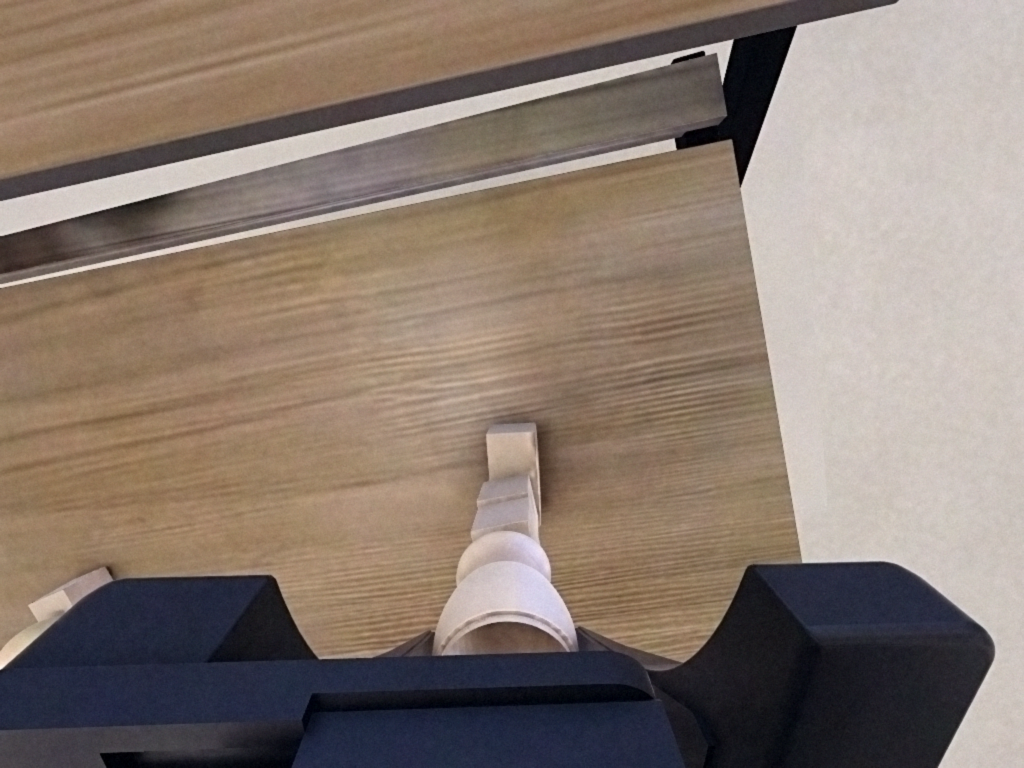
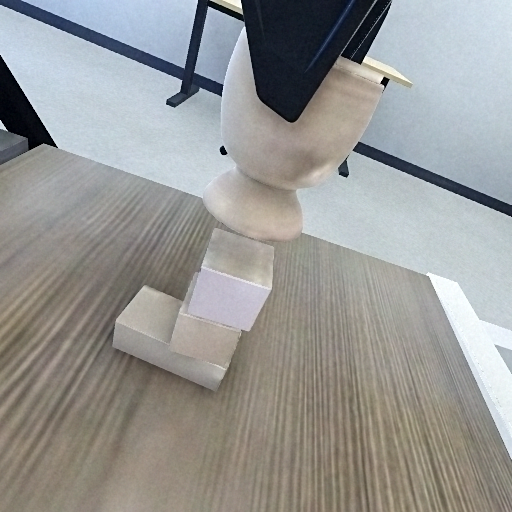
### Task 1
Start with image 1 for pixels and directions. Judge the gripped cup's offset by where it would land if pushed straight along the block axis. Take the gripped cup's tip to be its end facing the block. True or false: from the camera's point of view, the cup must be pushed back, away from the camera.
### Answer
True

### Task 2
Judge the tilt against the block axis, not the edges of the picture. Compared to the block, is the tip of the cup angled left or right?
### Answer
Left.

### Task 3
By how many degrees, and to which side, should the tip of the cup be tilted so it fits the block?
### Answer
5° to the right

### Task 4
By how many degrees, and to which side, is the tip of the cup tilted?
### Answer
5° to the left

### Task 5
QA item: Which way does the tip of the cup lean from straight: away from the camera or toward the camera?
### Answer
The tip leans 2° away from the camera.

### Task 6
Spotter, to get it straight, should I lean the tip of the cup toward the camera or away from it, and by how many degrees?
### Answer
Toward the camera, 2°

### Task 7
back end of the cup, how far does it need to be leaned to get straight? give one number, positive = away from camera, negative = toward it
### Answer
+2°
